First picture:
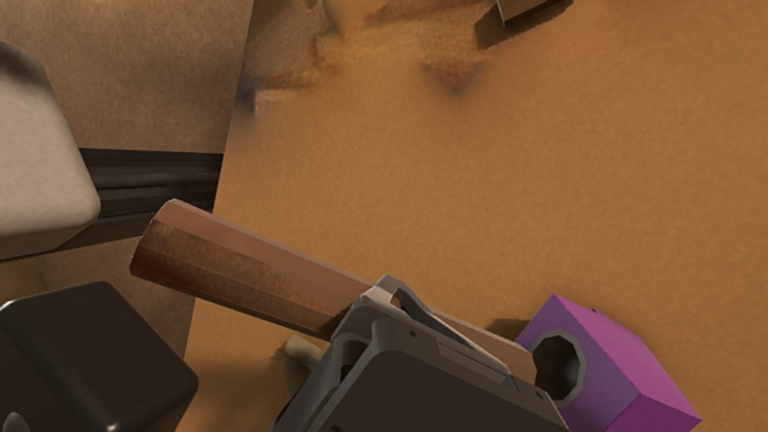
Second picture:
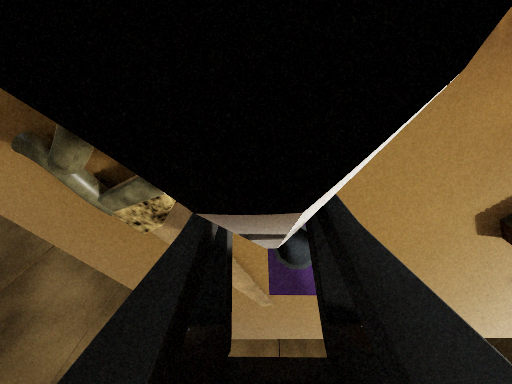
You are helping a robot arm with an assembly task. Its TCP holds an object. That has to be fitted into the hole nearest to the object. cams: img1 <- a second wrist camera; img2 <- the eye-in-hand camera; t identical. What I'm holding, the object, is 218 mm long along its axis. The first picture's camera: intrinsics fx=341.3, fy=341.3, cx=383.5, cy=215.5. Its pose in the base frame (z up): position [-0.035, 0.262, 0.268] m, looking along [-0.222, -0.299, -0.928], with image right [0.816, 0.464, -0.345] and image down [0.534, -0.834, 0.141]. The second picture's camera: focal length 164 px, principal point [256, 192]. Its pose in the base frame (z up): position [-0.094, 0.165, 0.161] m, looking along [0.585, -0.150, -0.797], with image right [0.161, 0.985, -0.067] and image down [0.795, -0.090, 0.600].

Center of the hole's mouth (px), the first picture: [552, 366]
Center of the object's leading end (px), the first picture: [513, 372]
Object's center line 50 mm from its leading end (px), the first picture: [454, 350]
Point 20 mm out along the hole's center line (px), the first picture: [525, 355]
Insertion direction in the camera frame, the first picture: [0.88, 0.42, 0.21]
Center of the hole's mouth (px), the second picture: [295, 244]
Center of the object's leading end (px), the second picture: [270, 230]
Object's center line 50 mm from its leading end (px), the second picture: [269, 222]
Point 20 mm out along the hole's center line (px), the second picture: [296, 241]
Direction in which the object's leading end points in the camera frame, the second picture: [0.10, 0.34, 0.93]
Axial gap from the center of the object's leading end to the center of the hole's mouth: 4.8 mm
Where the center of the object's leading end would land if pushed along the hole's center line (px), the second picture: [271, 232]
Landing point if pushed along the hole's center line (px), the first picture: [519, 375]
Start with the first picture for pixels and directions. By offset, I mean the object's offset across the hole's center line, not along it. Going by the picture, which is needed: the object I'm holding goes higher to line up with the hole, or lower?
higher
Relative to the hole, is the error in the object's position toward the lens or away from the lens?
Away from the lens
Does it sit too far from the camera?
Yes.
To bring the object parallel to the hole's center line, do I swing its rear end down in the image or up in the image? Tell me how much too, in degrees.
0°
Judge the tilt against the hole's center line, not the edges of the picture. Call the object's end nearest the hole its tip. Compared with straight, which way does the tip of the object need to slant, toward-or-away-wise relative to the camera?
Toward the camera
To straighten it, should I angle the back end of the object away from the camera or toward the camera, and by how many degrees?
Away from the camera, 8 degrees
